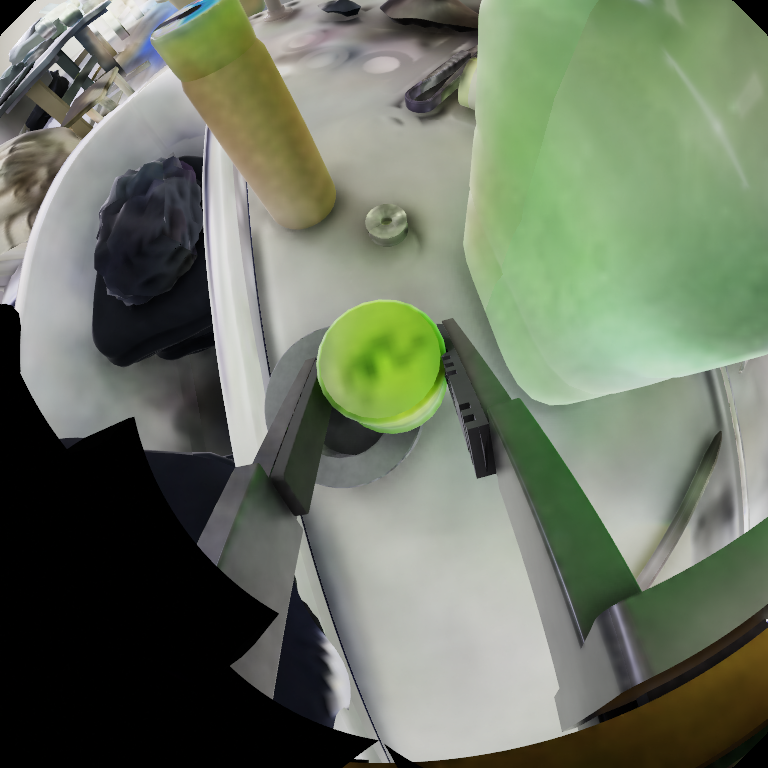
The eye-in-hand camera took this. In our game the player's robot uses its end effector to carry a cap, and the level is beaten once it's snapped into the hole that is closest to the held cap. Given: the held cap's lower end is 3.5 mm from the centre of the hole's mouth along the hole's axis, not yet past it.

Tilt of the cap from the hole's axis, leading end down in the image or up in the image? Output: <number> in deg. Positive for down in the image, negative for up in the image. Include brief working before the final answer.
Leading end at (392, 379)
30 mm back along its center line: (372, 356)
If it were straight, that would be at (378, 361)
The difference has a component of 5.9 px up in the image
At about 3.8 px/mm, that's 5.9 / 3.8 = 1.6 mm
Its rear end leans asin(1.6 / 30) = 3° that way, so its leading end points down in the image
=> 3
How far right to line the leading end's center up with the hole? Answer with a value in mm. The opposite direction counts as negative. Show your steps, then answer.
Leading end at (392, 379), hole at (338, 404)
Gap along the axis ≈ 3.5 mm
Pushed straight in, it lands at (393, 380)
Its miss has a component of 54.9 px right
Scale that way ≈ 2.8 px/mm
Offset = 54.9 / 2.8 = 19.6 mm
=> -19.6
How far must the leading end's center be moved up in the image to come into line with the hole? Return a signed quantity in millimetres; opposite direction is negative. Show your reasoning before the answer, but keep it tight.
Leading end at (392, 379), hole at (338, 404)
Gap along the axis ≈ 3.5 mm
Pushed straight in, it lands at (393, 380)
Its miss has a component of 23.6 px up in the image
Scale that way ≈ 2.83 px/mm
Offset = 23.6 / 2.83 = 8.3 mm
=> -8.3
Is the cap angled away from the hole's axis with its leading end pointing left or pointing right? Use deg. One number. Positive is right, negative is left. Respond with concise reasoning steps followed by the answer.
Leading end at (392, 379)
30 mm back along its center line: (372, 356)
If it were straight, that would be at (378, 361)
The difference has a component of 6.2 px left
At about 3.84 px/mm, that's 6.2 / 3.84 = 1.6 mm
Its rear end leans asin(1.6 / 30) = 3° that way, so its leading end points right
=> 3
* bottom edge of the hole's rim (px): (338, 458)
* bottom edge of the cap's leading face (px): (392, 434)
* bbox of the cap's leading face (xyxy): [340, 328, 447, 434]
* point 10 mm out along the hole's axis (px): (330, 402)
